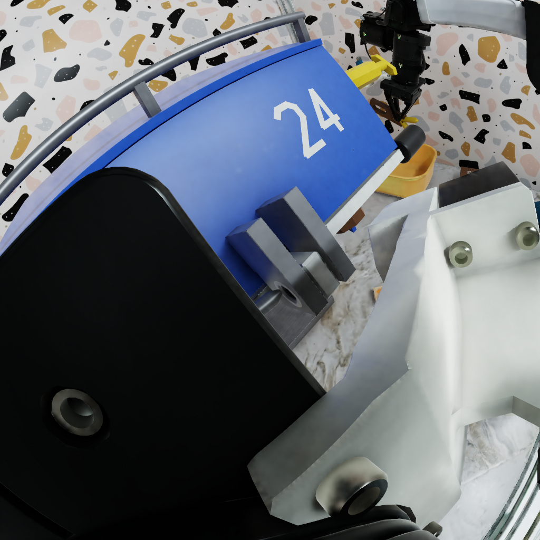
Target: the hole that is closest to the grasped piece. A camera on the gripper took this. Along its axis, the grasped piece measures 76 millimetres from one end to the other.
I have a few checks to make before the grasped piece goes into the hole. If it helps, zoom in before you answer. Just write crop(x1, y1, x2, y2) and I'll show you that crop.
crop(230, 250, 330, 350)
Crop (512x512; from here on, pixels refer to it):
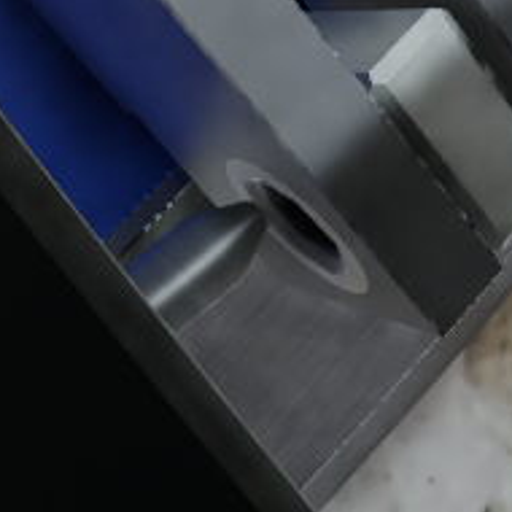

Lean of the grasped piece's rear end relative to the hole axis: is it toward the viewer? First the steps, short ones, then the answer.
Leading end at (259, 211)
10 mm back along its center line: (166, 288)
If it were straight, that would be at (176, 298)
The difference has a component of 1.6 px away from the viewer
At about 1.88 px/mm, that's 1.6 / 1.88 = 0.9 mm
Its rear end leans asin(0.9 / 10) = 5° that way, so its leading end points toward the viewer
Final answer: no

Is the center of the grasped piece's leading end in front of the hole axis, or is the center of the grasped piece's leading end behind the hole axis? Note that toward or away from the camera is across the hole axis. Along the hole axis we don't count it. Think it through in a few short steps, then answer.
Leading end at (259, 211), hole at (295, 226)
Gap along the axis ≈ 1.7 mm
Pushed straight in, it lands at (273, 197)
Its miss has a component of 6.2 px toward the viewer
Scale that way ≈ 2.96 px/mm
Offset = 6.2 / 2.96 = 2.1 mm
Final answer: in front
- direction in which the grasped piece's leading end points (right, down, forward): [0.77, -0.62, 0.17]
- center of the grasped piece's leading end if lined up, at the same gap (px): (282, 240)
